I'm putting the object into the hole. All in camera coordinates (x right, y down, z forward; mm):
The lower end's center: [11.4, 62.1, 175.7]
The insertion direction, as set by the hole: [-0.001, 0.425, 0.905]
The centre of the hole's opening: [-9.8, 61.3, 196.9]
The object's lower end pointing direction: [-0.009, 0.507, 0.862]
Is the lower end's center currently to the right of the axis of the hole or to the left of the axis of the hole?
right
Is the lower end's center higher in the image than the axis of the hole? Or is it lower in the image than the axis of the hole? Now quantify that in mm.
9.7 mm lower
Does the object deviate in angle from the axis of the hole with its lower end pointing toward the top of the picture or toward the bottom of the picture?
down
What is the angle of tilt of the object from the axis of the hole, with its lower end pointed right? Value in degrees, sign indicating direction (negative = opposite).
-0.5
